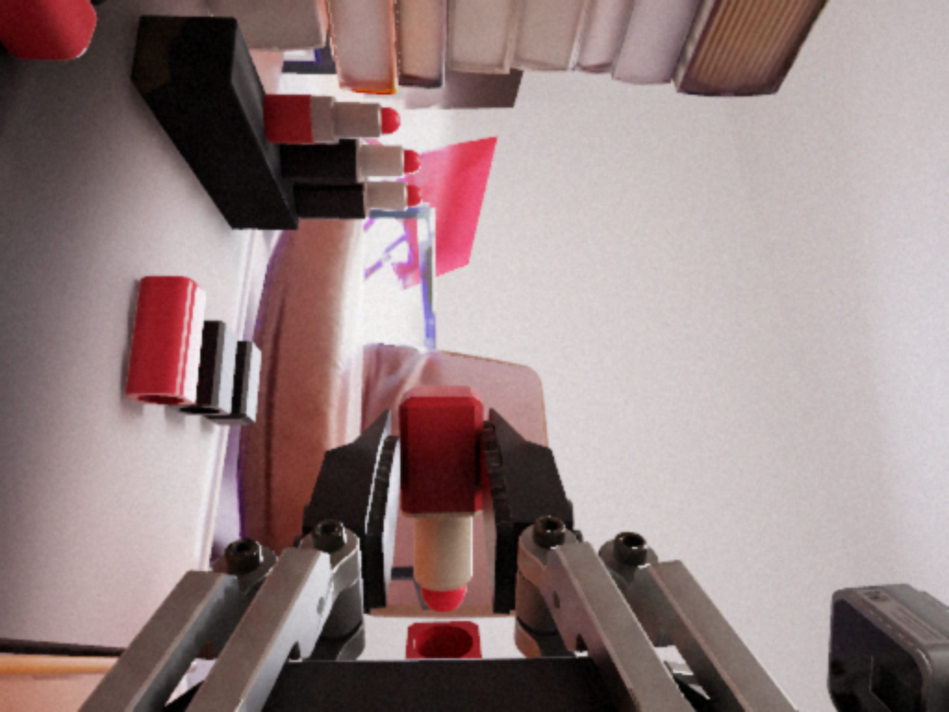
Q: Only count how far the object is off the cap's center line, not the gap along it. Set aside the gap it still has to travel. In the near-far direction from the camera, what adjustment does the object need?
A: Move it farther from the camera.

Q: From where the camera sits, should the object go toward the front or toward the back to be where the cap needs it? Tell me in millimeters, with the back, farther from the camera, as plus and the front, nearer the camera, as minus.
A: +4.4 mm

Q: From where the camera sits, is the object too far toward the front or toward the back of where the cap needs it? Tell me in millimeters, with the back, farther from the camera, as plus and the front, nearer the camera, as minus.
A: -4.4 mm

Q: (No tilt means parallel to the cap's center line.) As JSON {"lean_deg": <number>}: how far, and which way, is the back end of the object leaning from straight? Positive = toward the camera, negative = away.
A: {"lean_deg": -2}

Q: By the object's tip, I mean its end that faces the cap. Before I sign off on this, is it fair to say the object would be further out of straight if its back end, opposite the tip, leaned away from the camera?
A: Yes

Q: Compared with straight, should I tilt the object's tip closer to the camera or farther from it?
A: Farther from the camera.
